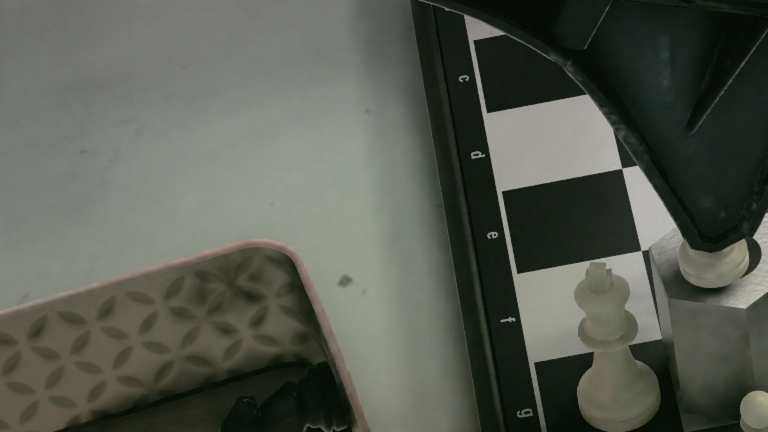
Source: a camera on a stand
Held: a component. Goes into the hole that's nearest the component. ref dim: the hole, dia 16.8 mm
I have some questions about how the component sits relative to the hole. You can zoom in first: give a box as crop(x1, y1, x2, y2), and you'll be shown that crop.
crop(578, 210, 768, 400)
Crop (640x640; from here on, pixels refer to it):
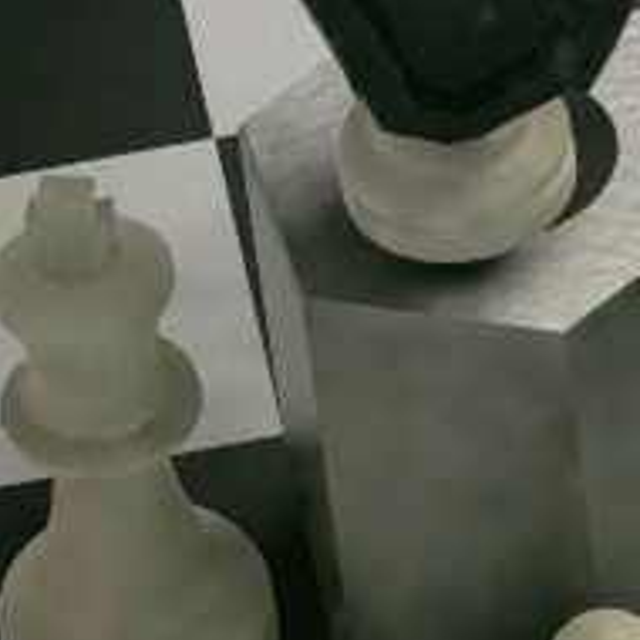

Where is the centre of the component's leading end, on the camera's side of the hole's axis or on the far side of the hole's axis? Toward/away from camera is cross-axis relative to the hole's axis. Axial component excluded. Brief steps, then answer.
Leading end at (460, 183), hole at (495, 154)
Gap along the axis ≈ 2.7 mm
Pushed straight in, it lands at (464, 211)
Its miss has a component of 52.7 px towards the camera
Scale that way ≈ 10.18 px/mm
Offset = 52.7 / 10.18 = 5.2 mm
Final answer: camera's side

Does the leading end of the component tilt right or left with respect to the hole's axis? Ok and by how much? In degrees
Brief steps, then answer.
Leading end at (460, 183)
10 mm back along its center line: (443, 77)
If it were straight, that would be at (446, 77)
The difference has a component of 3.6 px left
At about 14.95 px/mm, that's 3.6 / 14.95 = 0.2 mm
Its rear end leans asin(0.2 / 10) = 1° that way, so its leading end points right
Final answer: 1° right

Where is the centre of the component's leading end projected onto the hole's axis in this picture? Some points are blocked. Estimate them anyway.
(491, 126)
